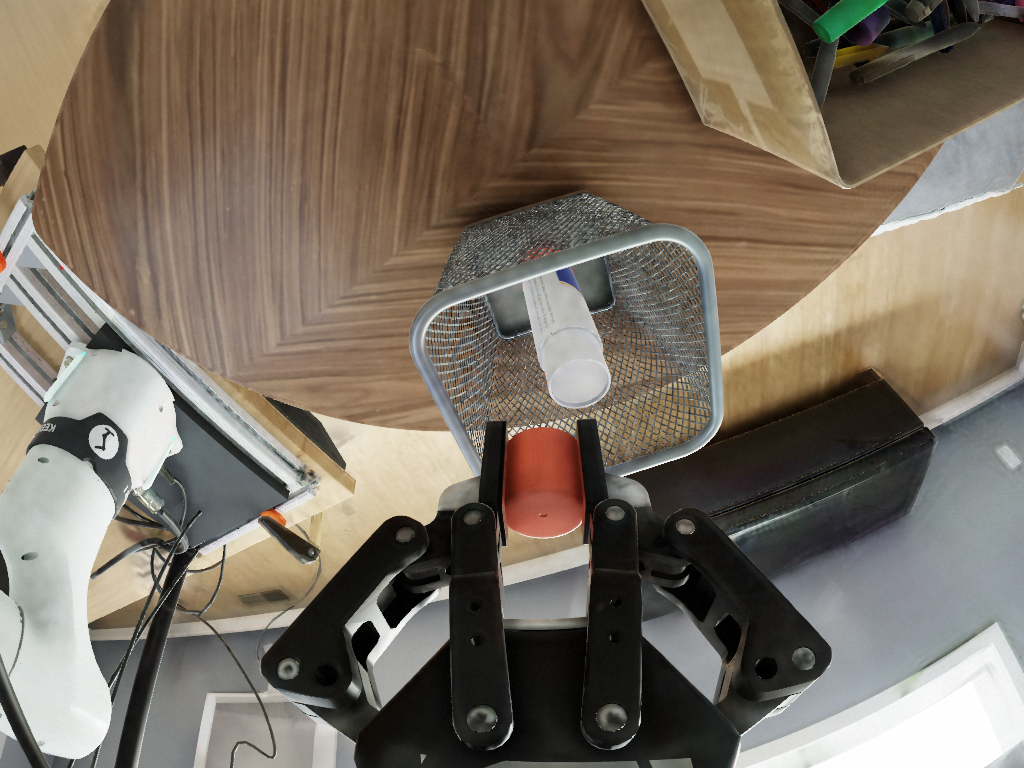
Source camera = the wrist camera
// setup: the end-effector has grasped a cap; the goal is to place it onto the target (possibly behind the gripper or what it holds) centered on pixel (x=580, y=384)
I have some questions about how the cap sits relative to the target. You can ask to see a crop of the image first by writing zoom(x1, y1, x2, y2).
zoom(410, 300, 670, 560)
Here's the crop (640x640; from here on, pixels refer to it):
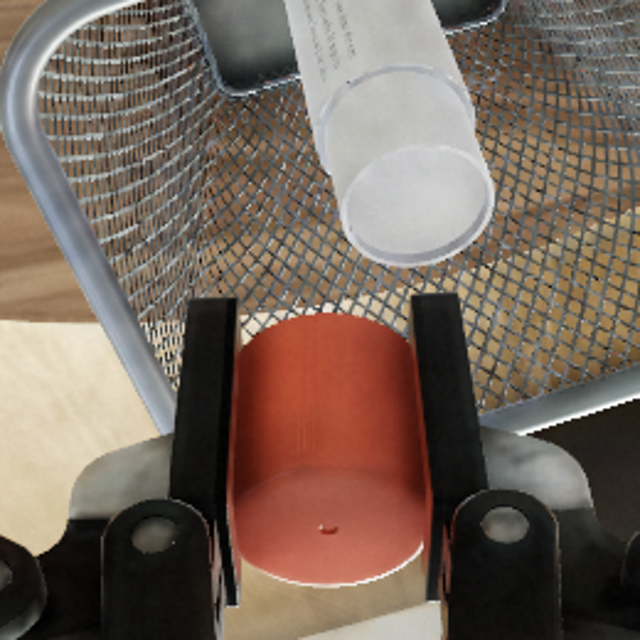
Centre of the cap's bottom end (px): [326, 381]
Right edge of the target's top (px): [494, 189]
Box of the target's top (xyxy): [341, 143, 495, 267]
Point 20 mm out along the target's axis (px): [445, 299]
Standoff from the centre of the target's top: 21.7 mm
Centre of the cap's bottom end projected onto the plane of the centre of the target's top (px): [308, 278]
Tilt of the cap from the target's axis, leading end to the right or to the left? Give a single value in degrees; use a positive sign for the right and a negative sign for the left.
6
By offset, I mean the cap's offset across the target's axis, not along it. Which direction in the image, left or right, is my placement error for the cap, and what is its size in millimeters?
Left, 18.4 mm
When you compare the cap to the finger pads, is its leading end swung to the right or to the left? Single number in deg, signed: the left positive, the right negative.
0
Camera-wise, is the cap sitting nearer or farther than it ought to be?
farther
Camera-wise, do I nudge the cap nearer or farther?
nearer
